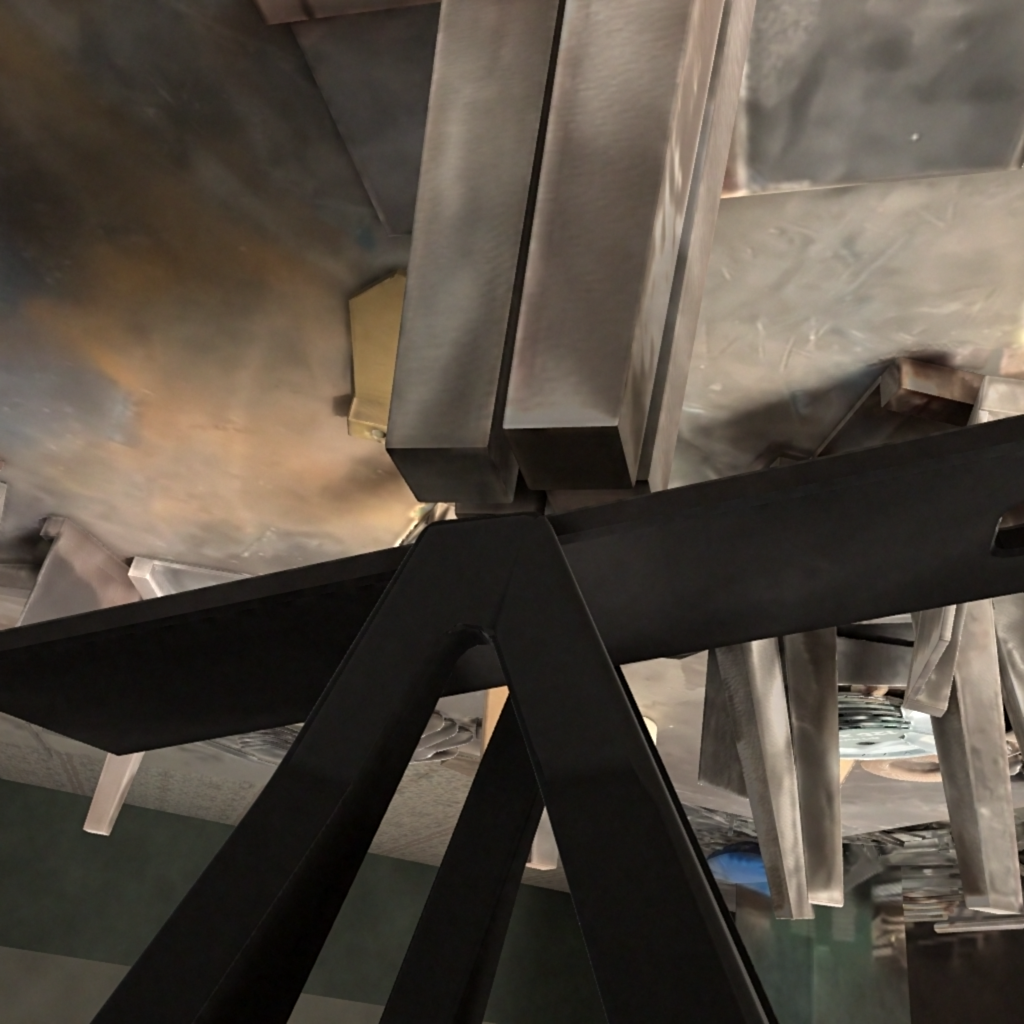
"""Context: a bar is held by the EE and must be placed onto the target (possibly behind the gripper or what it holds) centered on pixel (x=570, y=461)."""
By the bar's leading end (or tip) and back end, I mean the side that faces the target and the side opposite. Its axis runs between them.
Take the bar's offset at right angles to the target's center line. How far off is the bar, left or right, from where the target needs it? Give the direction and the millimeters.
4.4 mm left
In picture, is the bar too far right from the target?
No
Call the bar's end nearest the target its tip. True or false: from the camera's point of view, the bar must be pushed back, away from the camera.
False
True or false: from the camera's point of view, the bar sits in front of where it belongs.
False
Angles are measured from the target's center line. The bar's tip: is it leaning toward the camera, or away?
away
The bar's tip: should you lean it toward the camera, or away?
toward
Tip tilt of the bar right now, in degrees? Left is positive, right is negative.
+13°
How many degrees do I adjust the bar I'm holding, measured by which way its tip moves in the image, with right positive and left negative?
13°
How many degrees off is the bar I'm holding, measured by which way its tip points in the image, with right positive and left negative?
-13°
